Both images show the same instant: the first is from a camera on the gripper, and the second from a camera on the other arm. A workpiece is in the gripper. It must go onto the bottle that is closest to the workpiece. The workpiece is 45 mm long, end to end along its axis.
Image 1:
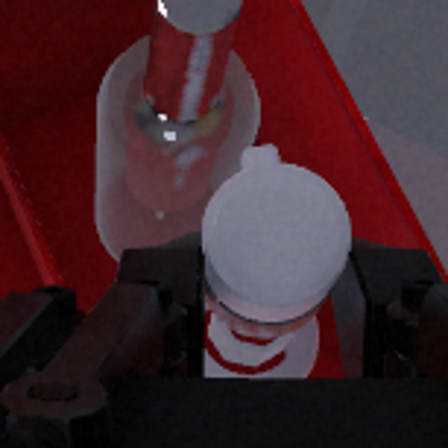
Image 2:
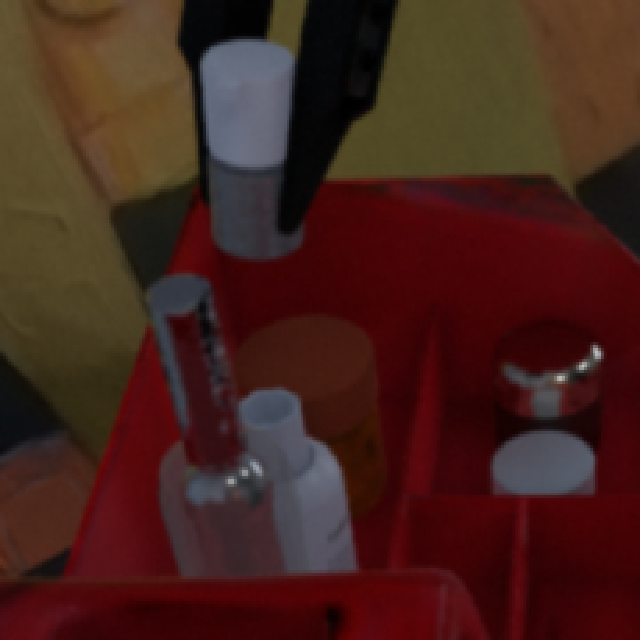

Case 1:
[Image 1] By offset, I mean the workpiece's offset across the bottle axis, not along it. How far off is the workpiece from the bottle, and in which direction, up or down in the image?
4.9 mm down

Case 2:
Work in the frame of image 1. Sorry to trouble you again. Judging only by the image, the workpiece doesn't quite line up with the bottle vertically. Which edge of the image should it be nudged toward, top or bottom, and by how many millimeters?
Top, 4.9 mm

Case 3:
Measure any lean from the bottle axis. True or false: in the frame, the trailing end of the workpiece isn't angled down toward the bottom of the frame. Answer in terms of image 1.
False

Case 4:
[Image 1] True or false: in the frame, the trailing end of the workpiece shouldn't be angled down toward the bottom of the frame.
True

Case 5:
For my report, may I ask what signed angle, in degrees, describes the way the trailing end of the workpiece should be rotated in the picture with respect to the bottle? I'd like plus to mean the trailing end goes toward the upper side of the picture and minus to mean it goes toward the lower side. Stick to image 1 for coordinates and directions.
+6°

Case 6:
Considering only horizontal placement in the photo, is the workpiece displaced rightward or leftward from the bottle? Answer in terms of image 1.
It's displaced leftward.

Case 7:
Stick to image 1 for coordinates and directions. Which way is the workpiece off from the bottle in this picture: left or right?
left

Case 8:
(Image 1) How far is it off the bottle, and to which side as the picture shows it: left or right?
5.1 mm to the left

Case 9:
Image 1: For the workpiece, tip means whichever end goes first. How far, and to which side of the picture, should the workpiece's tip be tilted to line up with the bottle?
5° to the left

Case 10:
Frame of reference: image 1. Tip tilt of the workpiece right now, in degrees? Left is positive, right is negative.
-5°

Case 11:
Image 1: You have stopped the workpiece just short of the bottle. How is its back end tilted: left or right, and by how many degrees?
Left, 5°
